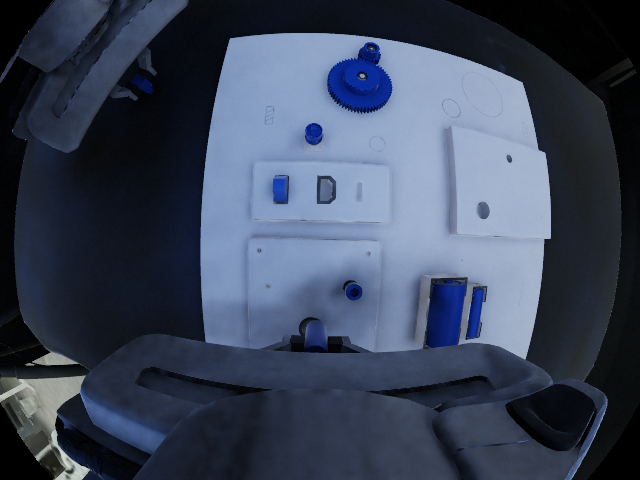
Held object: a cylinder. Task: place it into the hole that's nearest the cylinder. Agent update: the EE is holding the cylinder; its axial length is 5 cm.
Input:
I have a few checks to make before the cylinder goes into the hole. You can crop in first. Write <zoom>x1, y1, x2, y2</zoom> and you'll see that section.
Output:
<zoom>270, 280, 370, 380</zoom>
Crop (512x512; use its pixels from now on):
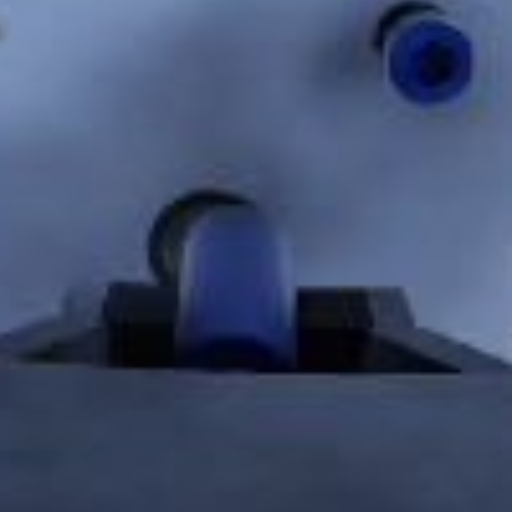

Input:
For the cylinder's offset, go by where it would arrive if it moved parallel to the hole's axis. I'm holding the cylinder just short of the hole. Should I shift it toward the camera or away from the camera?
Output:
I should shift it away from the camera.

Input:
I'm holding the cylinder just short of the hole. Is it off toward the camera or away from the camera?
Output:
It's off toward the camera.

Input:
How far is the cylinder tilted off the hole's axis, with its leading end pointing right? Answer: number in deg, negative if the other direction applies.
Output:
0

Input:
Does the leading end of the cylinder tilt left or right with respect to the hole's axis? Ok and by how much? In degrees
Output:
0°

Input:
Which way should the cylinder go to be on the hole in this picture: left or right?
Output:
left

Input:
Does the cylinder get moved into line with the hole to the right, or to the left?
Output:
left

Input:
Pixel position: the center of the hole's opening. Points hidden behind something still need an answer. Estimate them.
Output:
x=213, y=252

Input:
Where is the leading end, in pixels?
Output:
x=235, y=250

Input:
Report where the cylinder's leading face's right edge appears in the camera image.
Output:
x=286, y=250

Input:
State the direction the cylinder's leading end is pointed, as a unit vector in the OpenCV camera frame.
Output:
[-0.01, -0.01, 1.00]

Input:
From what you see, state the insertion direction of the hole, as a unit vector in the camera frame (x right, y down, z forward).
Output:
[-0.02, -0.02, 1.00]

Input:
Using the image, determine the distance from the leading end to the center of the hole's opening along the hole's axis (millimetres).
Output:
8.2 mm

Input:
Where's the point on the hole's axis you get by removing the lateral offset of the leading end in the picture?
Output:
x=212, y=271

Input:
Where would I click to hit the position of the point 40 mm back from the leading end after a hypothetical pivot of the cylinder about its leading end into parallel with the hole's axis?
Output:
x=237, y=360

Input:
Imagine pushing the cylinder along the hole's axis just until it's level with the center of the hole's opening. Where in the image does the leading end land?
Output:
x=235, y=231

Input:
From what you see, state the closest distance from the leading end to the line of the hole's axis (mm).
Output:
5.3 mm
